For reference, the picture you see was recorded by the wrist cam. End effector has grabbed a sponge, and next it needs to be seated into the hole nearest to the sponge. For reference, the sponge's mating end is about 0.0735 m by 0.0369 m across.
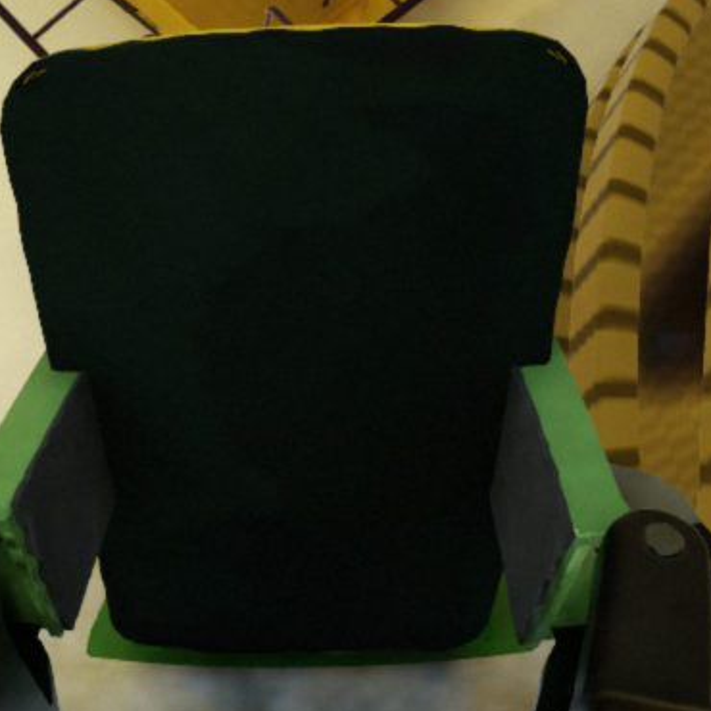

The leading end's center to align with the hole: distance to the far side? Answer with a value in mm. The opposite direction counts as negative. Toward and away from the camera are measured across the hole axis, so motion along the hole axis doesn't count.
3
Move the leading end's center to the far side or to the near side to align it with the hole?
Far side
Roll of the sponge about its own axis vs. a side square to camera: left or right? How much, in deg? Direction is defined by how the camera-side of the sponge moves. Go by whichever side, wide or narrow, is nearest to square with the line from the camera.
Left, 1°
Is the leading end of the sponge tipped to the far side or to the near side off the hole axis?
Far side
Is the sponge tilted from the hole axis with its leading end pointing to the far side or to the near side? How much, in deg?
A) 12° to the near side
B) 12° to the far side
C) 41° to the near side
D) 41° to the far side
B
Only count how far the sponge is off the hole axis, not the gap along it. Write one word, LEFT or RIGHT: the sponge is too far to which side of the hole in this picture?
LEFT
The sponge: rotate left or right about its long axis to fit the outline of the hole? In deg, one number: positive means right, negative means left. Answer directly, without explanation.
1
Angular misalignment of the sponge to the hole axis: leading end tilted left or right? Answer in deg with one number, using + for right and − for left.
0
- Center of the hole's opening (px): [311, 594]
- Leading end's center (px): [300, 591]
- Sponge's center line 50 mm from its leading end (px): [298, 391]
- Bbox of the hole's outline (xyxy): [121, 540, 502, 647]
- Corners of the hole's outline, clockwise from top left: [158, 545], [460, 540], [502, 641], [121, 647]
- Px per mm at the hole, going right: 4.6
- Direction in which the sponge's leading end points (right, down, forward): [0.05, 0.89, 0.46]
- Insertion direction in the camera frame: [0.04, 0.96, 0.26]
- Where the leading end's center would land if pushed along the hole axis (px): [300, 602]
